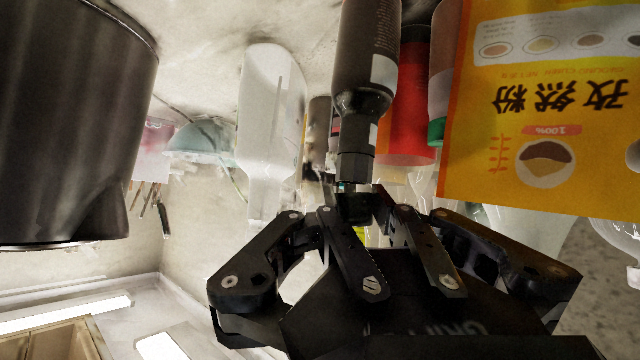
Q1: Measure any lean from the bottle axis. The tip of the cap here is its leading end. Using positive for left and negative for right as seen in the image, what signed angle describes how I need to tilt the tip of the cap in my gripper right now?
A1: -7°
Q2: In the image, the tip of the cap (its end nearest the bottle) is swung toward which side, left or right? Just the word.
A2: left
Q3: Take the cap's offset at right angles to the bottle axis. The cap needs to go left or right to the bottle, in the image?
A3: Right
